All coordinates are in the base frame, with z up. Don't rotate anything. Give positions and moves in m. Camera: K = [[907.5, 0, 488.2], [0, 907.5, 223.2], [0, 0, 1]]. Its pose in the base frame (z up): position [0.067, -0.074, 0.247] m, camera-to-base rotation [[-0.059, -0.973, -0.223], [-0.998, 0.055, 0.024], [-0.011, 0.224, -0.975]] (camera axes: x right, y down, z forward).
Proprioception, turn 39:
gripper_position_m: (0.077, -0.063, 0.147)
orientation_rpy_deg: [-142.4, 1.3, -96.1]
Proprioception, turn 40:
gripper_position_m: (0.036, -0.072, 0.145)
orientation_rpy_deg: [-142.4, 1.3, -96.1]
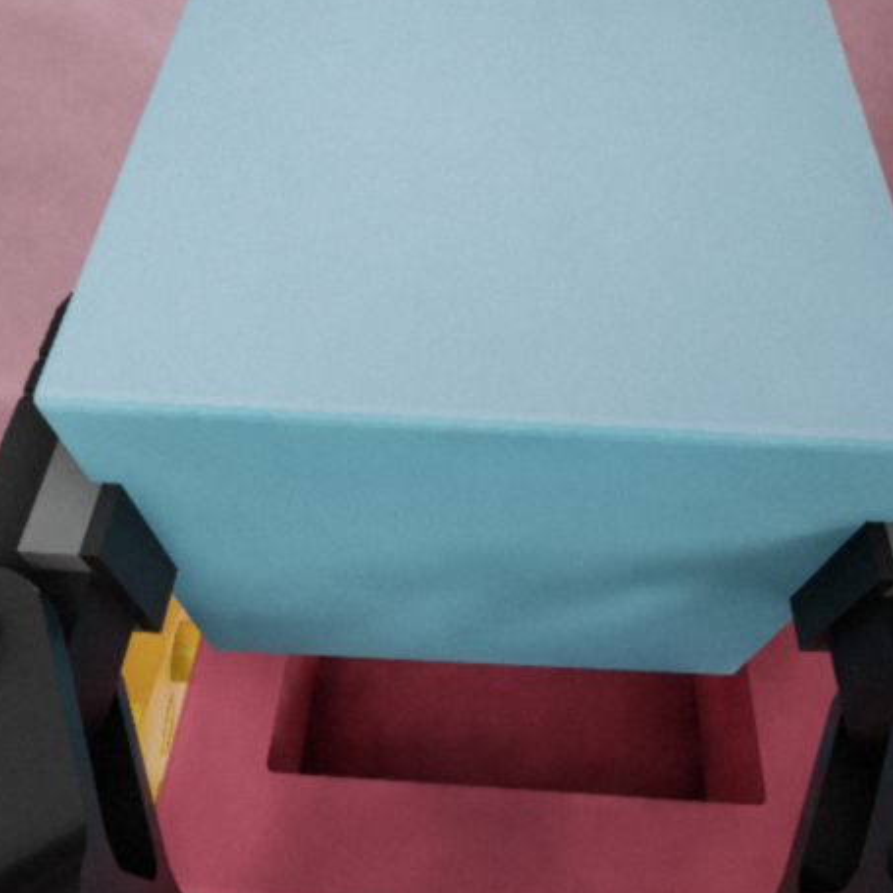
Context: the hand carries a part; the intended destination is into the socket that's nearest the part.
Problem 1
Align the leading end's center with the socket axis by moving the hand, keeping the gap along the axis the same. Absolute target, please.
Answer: (0.031, -0.080, 0.151)
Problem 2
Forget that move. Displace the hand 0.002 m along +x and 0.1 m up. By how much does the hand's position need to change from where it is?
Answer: (0.002, 0.000, 0.100)
